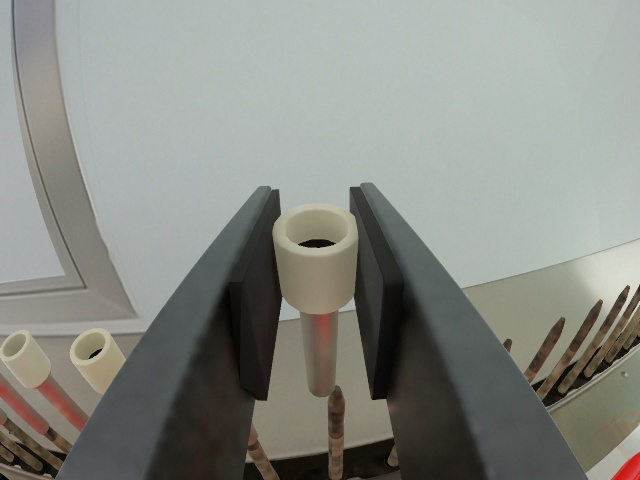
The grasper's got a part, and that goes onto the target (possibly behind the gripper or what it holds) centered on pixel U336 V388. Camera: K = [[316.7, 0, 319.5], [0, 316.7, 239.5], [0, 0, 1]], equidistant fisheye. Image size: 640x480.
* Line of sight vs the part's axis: 25.2°

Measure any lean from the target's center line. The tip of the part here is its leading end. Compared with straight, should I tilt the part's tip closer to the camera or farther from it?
Closer to the camera.

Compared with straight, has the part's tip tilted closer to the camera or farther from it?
Farther from the camera.

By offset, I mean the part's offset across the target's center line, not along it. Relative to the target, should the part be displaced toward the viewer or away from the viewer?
Away from the viewer
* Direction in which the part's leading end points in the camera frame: [0.02, 0.78, 0.62]
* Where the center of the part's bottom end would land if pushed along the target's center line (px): (322, 396)
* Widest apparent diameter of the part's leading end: 27 px
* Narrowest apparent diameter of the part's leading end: 23 px
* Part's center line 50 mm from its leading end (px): (319, 318)
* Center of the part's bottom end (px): (321, 385)
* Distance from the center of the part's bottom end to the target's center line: 7.8 mm
